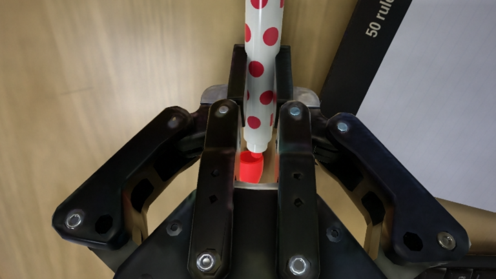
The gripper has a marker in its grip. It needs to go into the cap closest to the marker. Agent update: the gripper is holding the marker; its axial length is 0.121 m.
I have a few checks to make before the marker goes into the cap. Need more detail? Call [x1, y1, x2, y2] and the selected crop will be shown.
[190, 70, 310, 190]
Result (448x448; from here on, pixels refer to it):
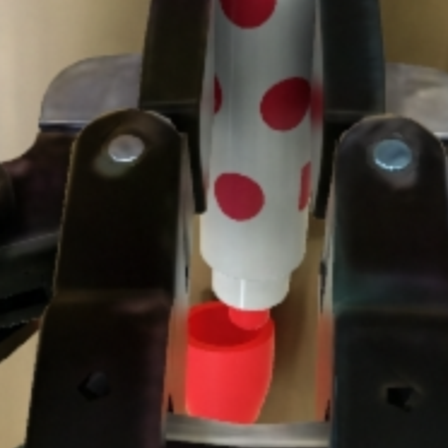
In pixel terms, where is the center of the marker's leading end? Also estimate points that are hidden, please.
[248, 320]
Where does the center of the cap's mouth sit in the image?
[224, 325]
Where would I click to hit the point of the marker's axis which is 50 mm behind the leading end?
[262, 51]
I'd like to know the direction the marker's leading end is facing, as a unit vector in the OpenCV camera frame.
[-0.02, 0.80, 0.61]
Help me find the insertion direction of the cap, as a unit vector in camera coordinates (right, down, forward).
[-0.01, 0.89, 0.46]
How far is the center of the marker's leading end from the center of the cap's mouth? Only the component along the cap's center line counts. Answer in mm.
2.6 mm
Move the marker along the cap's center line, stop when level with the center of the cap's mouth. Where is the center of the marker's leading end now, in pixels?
[248, 333]
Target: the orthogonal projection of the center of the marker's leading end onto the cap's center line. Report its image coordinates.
[224, 312]
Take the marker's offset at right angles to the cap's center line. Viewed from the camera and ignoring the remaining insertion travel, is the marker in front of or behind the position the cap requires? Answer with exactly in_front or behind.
in_front
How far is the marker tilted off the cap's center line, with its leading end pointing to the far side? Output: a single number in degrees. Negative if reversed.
9.8
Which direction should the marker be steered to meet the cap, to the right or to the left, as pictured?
It should be steered to the left.
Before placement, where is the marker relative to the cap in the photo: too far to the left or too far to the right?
It's too far to the right.
